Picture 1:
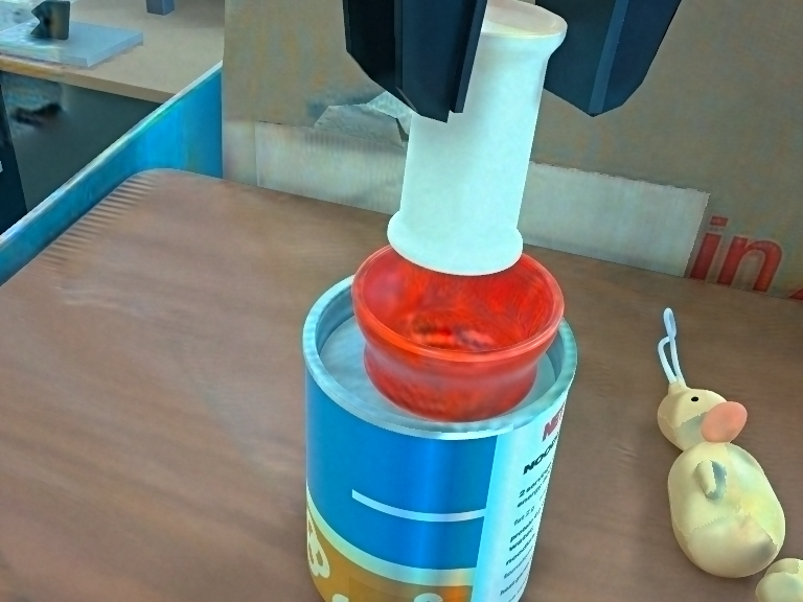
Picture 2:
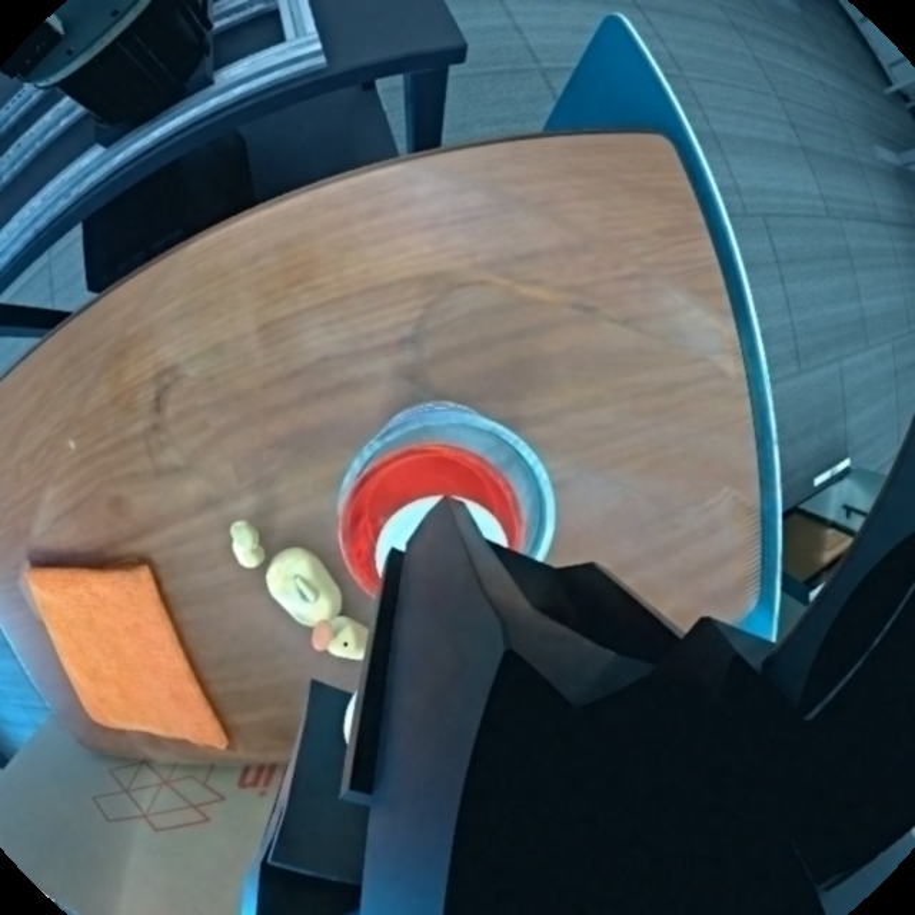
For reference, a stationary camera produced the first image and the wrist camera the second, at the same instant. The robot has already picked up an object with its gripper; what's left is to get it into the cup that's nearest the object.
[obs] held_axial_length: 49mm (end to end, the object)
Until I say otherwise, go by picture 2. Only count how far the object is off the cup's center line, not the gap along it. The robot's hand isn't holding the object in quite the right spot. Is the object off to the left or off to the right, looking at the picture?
It's off to the right.

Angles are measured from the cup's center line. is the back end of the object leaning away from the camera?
yes

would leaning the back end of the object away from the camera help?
no

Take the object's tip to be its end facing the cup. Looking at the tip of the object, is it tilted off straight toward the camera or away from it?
Toward
